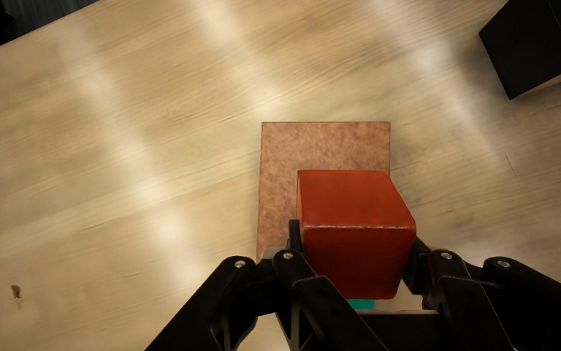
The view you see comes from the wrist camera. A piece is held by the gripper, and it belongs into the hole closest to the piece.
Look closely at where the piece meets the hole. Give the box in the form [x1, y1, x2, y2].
[280, 100, 450, 270]
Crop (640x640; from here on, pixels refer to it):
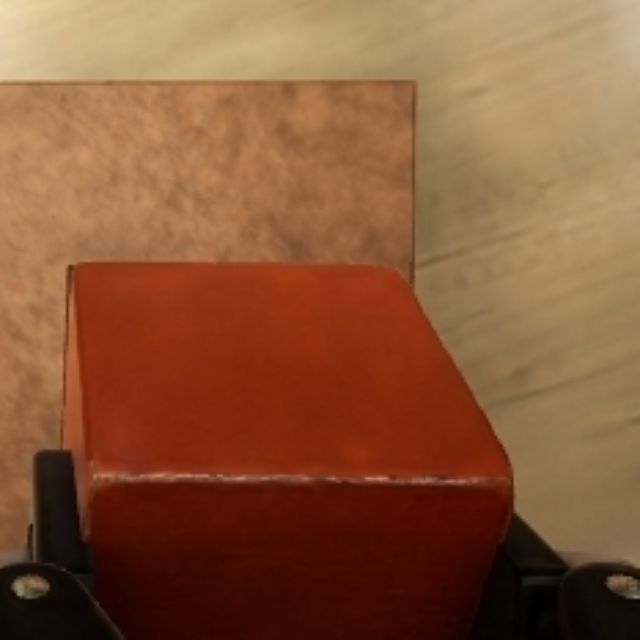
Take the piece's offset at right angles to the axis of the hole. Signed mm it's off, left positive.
-3.8 mm
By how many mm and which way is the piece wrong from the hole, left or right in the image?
3.8 mm right
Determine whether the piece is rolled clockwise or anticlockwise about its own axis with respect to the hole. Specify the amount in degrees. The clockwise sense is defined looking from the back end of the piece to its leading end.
1.2° clockwise
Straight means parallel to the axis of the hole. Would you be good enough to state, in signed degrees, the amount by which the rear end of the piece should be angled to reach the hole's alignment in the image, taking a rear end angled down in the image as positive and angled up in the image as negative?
-35.5°
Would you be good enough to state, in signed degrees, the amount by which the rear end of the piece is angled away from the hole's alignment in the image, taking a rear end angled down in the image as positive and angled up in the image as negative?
+35.5°
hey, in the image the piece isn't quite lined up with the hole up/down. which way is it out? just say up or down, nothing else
up
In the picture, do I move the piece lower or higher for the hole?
Move it lower in the picture.
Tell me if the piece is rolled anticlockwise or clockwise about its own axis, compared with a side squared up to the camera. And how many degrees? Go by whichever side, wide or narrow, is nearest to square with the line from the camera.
17.7° clockwise
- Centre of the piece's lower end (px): (216, 390)
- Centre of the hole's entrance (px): (188, 391)
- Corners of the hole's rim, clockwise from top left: (66, 264), (320, 270), (316, 525), (58, 510)
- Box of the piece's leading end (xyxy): [59, 258, 397, 504]
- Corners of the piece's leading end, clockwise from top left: (69, 258), (397, 261), (342, 504), (59, 501)
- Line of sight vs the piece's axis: 38.2°
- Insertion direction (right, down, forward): [0.15, 0.07, 0.99]
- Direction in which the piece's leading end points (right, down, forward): [0.01, -0.52, 0.85]
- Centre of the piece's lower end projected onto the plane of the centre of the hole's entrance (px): (206, 385)
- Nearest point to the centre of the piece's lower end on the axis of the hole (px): (193, 398)
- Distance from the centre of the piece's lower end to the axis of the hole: 4.0 mm
